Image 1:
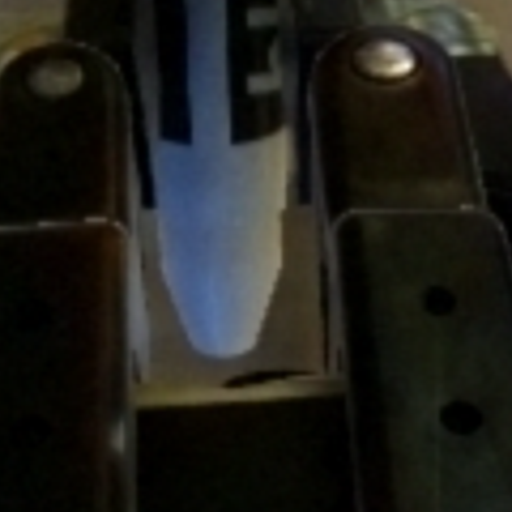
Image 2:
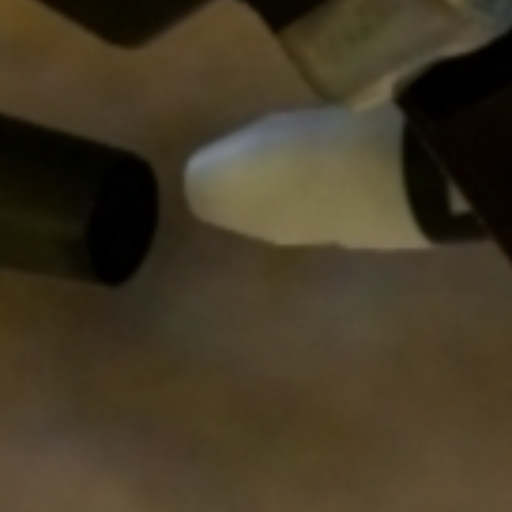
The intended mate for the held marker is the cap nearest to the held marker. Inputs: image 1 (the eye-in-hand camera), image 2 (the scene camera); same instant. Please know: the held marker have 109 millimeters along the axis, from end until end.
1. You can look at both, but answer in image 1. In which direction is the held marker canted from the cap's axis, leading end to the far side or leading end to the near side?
Far side
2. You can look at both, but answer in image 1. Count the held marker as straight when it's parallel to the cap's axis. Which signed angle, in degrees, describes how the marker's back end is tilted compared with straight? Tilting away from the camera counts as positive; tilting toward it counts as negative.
-14.5°
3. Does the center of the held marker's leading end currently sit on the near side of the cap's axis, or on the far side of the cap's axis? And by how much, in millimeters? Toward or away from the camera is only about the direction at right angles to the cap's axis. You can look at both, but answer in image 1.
2 mm to the near side
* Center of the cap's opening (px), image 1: (282, 387)
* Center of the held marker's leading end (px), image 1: (223, 339)
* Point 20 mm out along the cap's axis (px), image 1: (280, 227)
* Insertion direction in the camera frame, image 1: [0.02, 1.00, 0.00]
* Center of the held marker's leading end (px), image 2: (205, 185)
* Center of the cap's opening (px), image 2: (123, 221)
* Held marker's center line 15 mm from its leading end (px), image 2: (321, 176)
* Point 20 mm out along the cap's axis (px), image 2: (284, 255)
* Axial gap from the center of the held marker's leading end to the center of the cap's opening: 7 mm
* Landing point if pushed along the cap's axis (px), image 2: (155, 175)
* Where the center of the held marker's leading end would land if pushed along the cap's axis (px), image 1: (224, 393)
